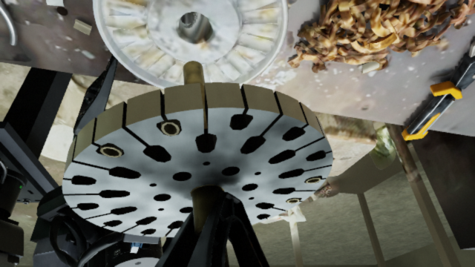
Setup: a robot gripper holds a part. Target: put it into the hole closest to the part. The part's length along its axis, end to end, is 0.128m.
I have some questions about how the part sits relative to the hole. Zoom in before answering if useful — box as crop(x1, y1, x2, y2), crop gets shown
crop(120, 0, 290, 170)
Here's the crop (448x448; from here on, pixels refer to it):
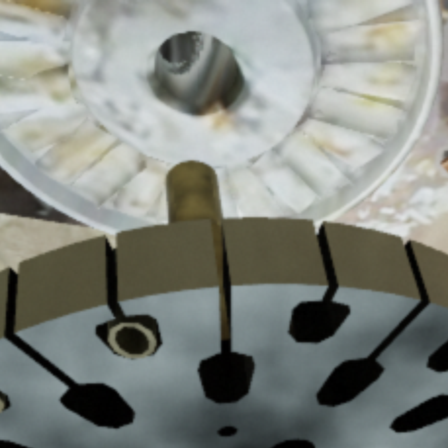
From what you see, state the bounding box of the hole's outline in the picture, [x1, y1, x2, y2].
[147, 32, 242, 114]
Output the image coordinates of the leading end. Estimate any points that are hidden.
(191, 180)
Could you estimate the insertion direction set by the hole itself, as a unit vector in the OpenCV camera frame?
[-0.04, -0.81, 0.59]
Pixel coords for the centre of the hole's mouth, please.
(195, 75)
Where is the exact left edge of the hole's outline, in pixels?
(147, 69)
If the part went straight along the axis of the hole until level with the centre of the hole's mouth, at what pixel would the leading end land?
(196, 97)
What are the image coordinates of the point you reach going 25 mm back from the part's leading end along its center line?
(199, 253)
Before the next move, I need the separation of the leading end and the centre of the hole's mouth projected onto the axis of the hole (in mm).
33.4
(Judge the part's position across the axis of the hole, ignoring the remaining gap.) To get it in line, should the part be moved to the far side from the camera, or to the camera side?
To the camera side, 7.0 mm.
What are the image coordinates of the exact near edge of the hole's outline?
(197, 32)
